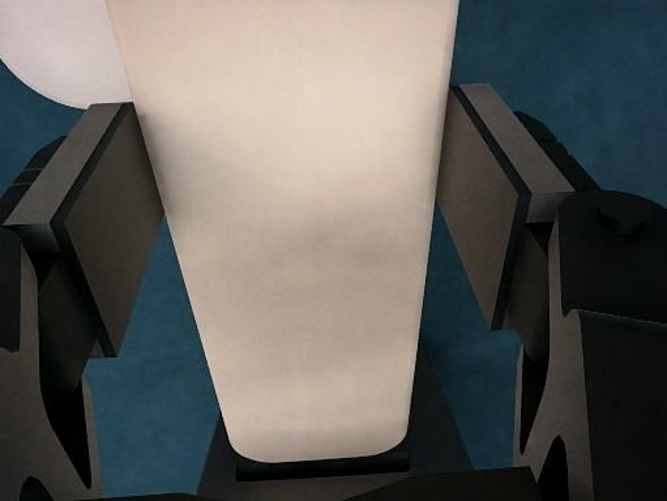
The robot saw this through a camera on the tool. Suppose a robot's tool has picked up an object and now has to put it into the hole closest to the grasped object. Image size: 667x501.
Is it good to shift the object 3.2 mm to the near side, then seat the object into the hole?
No. Swing the object's back end 22° to the far side, pivoting on its leading end. Then make that move, and guide it straight in.
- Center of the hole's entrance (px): (323, 467)
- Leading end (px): (320, 451)
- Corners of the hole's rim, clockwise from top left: (237, 463), (409, 452), (413, 471), (233, 483)
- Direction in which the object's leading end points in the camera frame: [0.02, 0.75, 0.66]
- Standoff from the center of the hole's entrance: 3.2 mm
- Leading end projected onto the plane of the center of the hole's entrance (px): (321, 460)
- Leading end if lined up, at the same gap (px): (322, 458)
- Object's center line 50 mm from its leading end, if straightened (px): (307, 299)
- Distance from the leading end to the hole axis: 3.2 mm
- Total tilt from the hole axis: 22°
